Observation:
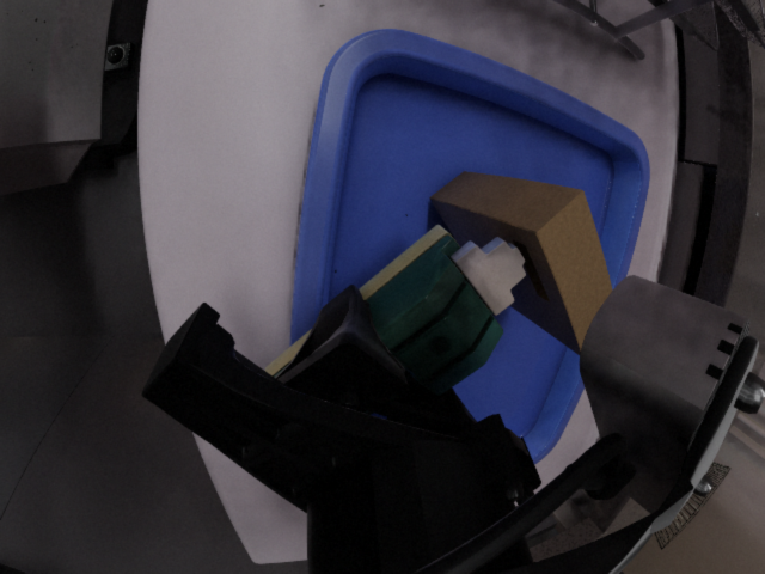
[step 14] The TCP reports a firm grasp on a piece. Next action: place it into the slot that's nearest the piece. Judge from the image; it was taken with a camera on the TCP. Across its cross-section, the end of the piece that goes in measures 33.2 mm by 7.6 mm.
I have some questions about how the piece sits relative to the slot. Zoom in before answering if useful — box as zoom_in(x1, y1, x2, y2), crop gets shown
zoom_in(370, 150, 610, 390)
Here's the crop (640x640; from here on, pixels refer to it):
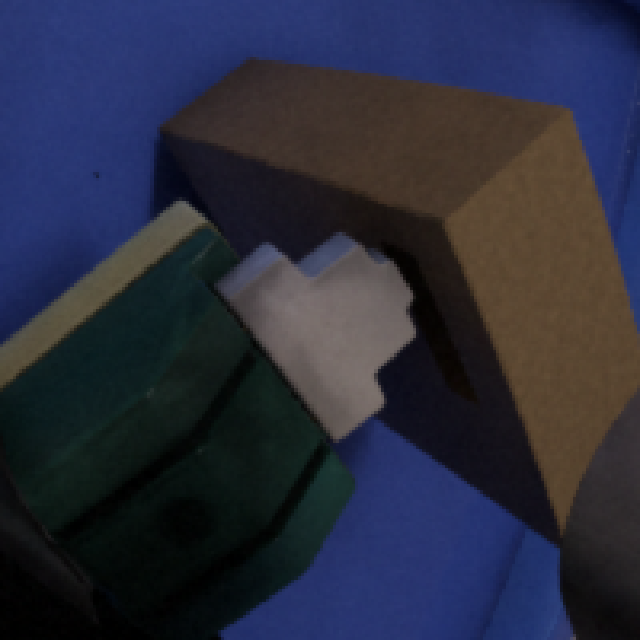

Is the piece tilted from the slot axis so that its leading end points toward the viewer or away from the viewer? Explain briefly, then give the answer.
If it were straight, the piece would be seen about 69° from end-on
It's seen about 79° from end-on
Its back end leans 79 - 69 = 10° away from the viewer, so its leading end points toward the viewer
Answer: Toward

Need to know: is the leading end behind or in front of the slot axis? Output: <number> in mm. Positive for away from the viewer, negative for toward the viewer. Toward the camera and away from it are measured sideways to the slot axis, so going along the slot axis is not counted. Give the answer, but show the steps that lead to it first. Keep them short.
Leading end at (394, 271), slot at (432, 326)
Gap along the axis ≈ 2.8 mm
Pushed straight in, it lands at (406, 260)
Its miss has a component of 22.4 px toward the viewer
Scale that way ≈ 2.17 px/mm
Offset = 22.4 / 2.17 = 10.3 mm
Answer: -10.3

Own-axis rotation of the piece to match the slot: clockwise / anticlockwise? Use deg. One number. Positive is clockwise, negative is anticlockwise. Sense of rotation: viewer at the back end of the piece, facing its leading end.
4

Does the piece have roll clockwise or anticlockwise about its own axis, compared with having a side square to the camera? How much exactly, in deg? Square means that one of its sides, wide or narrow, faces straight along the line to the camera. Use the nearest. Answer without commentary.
Clockwise, 31 degrees

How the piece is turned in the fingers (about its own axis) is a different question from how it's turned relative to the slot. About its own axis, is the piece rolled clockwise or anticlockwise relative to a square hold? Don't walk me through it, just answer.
Anticlockwise
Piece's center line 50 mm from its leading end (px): (147, 469)
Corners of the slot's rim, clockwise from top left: (378, 239), (413, 253), (480, 407), (448, 388)
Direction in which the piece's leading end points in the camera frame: [0.76, -0.62, -0.17]
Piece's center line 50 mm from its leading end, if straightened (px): (148, 475)
